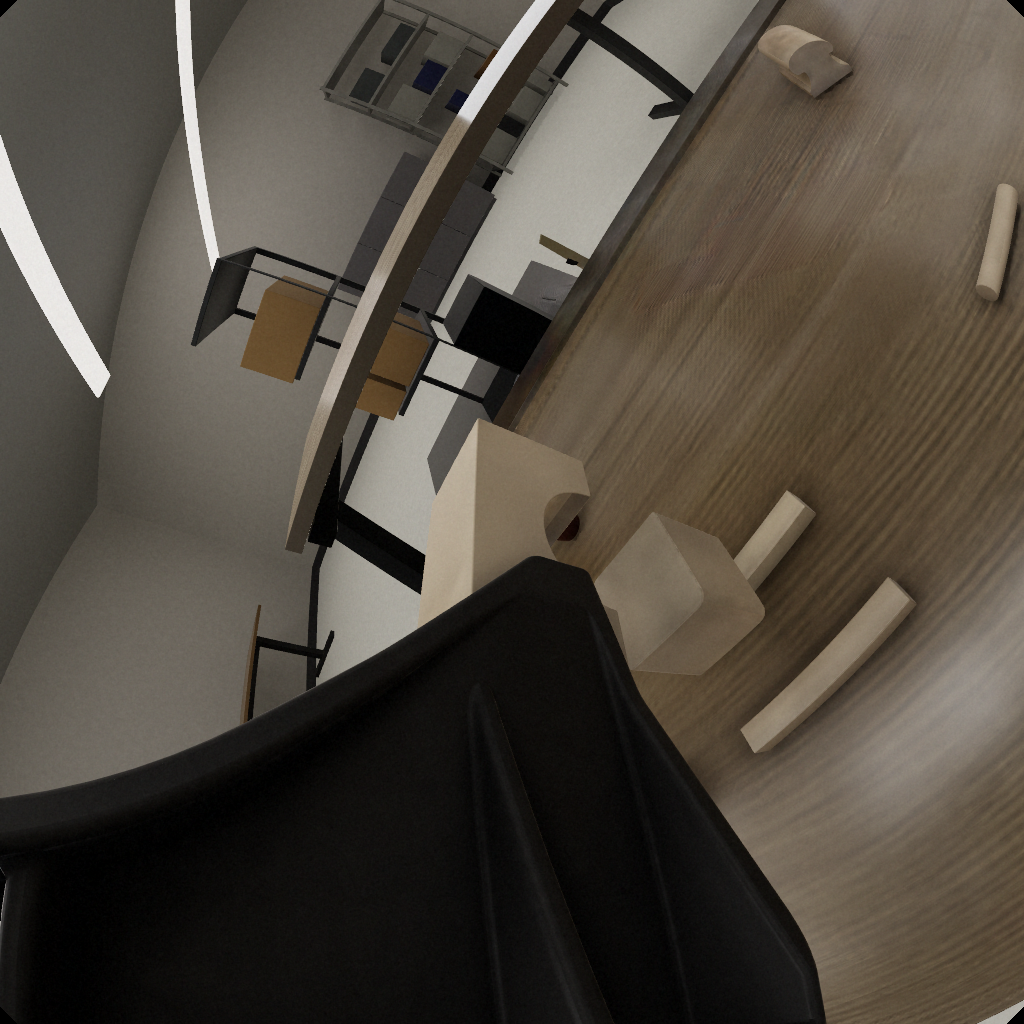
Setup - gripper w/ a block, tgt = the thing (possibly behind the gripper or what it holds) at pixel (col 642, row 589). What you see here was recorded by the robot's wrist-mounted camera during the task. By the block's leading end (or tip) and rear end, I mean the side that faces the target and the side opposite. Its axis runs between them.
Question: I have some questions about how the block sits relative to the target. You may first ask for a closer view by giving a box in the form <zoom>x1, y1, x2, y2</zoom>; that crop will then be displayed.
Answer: <zoom>420, 430, 810, 820</zoom>
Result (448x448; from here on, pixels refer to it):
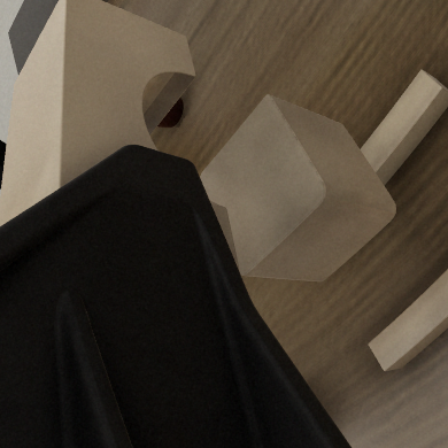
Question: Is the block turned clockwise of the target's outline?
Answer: Yes.
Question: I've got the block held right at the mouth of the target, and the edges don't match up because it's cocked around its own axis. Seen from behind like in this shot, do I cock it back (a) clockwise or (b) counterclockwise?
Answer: b
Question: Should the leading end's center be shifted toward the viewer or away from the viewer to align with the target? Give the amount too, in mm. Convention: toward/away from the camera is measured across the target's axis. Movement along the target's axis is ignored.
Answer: 0.1 mm toward
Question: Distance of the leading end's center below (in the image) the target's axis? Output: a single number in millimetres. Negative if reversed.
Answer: +4.3
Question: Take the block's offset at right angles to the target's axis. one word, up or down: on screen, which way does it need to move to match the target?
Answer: up
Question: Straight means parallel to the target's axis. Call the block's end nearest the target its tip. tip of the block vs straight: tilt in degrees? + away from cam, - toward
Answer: -8.5°
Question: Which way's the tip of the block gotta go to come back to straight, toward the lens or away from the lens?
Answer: Away
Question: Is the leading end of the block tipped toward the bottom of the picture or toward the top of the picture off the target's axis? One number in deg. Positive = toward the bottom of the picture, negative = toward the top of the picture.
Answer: +3.5
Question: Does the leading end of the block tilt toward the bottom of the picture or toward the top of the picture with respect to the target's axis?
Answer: Down
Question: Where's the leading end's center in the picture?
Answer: [169, 184]
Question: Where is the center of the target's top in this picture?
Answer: [255, 183]
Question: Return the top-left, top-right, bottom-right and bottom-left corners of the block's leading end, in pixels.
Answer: [186, 36], [244, 290], [143, 362], [124, 122]
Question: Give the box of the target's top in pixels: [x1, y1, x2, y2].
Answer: [196, 91, 330, 278]
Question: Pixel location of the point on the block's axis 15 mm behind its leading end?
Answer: [99, 163]
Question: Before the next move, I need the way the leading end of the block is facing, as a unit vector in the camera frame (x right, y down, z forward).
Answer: [0.89, 0.32, 0.33]
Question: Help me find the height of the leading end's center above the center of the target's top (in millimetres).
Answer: 22.8
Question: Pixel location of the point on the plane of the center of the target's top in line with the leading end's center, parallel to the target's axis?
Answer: [250, 202]
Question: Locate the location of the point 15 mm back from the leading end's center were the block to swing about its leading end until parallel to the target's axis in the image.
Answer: [103, 169]
